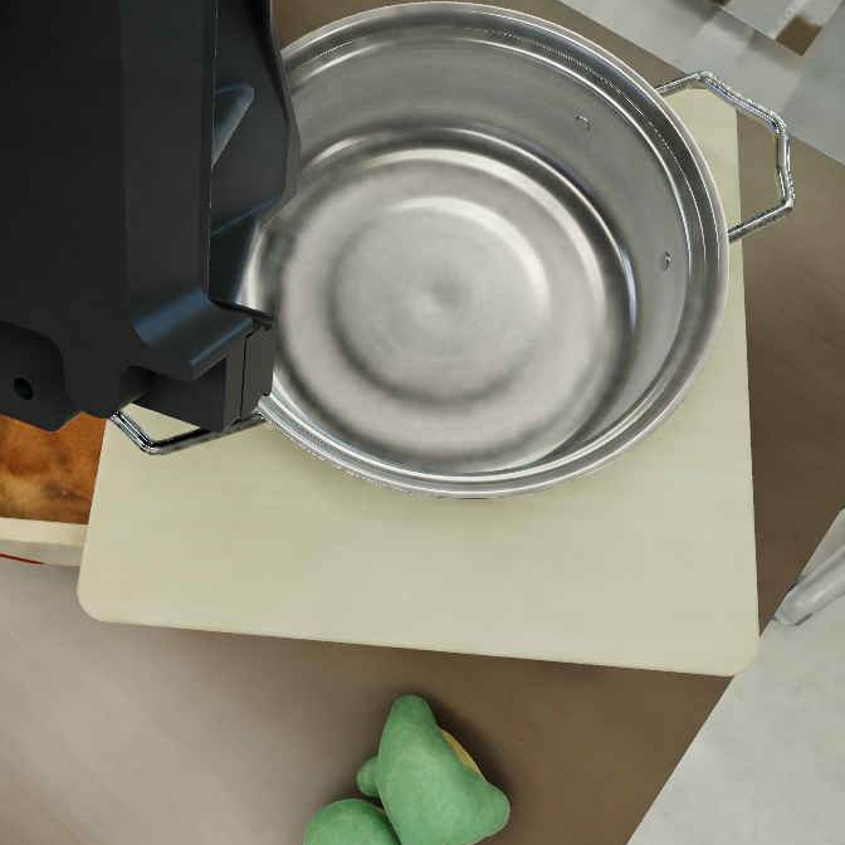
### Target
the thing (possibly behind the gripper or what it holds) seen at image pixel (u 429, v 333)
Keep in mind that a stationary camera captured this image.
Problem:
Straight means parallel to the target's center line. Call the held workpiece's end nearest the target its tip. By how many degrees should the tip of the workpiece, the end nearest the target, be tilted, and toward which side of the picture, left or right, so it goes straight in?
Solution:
5° to the right
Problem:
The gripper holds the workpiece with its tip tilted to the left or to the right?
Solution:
The tip is tilted to the left.
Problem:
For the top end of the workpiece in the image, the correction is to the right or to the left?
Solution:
left
